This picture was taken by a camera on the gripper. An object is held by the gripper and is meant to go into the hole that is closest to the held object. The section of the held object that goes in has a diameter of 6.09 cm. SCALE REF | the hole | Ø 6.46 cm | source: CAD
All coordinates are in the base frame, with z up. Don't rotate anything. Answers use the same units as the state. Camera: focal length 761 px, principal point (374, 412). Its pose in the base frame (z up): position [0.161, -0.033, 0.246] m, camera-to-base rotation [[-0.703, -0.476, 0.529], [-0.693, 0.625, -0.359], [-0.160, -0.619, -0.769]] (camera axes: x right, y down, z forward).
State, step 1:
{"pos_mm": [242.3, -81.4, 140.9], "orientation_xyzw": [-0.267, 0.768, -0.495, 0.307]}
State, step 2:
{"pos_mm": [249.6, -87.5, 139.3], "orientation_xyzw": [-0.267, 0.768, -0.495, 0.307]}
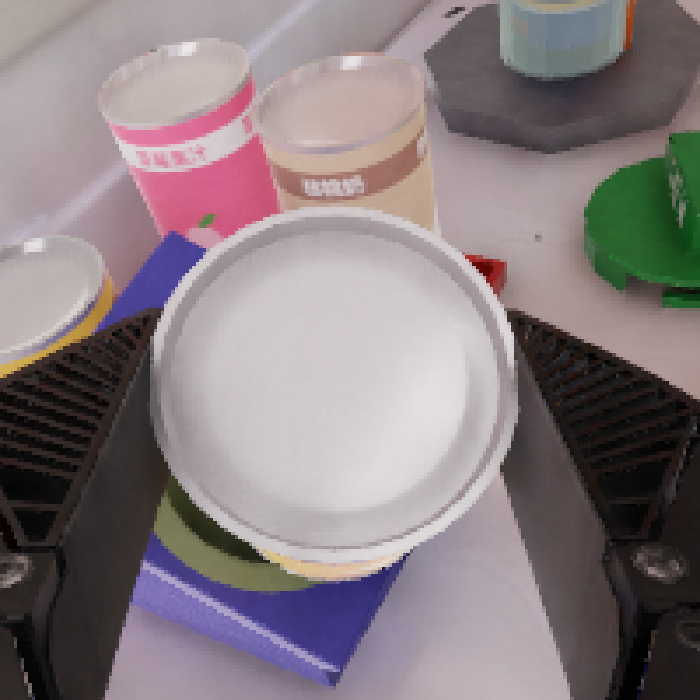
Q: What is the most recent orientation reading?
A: [-0.267, 0.768, -0.495, 0.307]

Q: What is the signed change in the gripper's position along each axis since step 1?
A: [7.3, -6.1, -1.6]

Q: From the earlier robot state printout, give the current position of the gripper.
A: [249.6, -87.5, 139.3]

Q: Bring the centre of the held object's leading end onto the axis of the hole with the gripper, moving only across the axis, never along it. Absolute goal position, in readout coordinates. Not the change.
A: [263.8, -80.5, 147.6]
